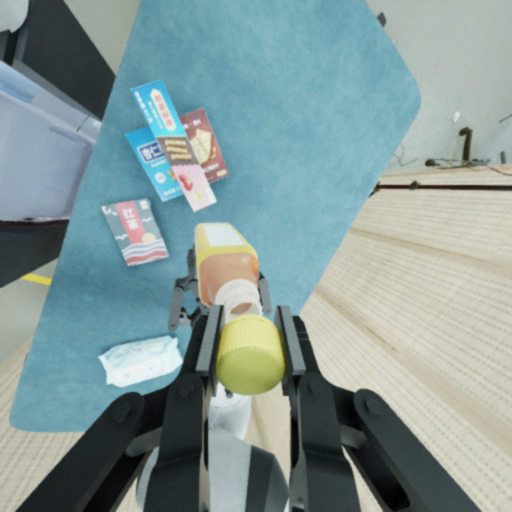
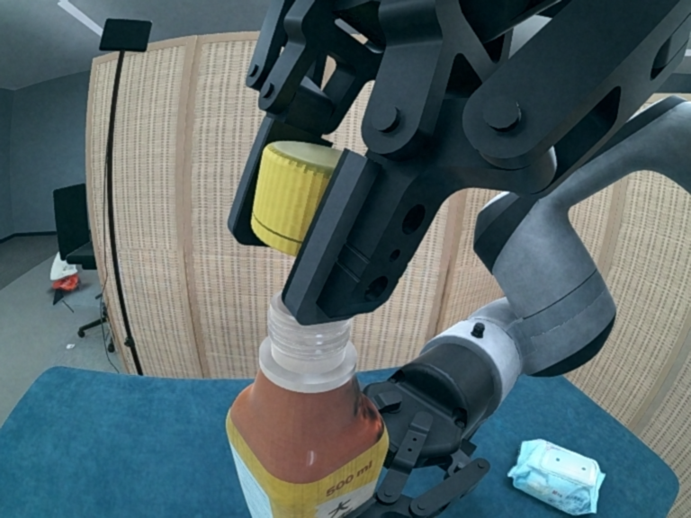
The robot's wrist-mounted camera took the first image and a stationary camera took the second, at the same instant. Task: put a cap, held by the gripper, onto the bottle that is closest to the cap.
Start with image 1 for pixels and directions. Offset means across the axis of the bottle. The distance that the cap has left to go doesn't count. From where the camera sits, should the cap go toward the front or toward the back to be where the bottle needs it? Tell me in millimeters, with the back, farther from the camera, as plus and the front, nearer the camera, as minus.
+5.0 mm
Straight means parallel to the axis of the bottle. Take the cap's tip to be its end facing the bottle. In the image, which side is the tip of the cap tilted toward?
Right
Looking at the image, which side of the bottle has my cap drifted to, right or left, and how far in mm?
Left, 1.3 mm
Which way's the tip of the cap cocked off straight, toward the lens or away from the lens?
Away
